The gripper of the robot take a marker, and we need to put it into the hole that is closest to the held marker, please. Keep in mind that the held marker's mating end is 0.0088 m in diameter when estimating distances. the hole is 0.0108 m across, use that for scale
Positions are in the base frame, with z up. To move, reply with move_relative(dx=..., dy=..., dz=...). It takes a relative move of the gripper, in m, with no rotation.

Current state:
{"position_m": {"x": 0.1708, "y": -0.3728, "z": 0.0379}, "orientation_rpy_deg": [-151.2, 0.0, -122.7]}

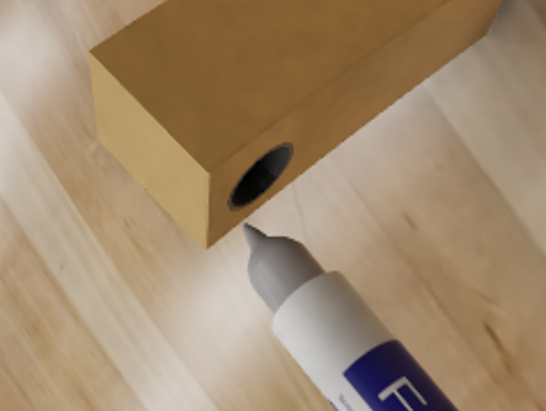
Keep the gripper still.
move_relative(dx=0.0000, dy=0.0000, dz=0.0000)

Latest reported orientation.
[-151.2, 0.0, -122.7]
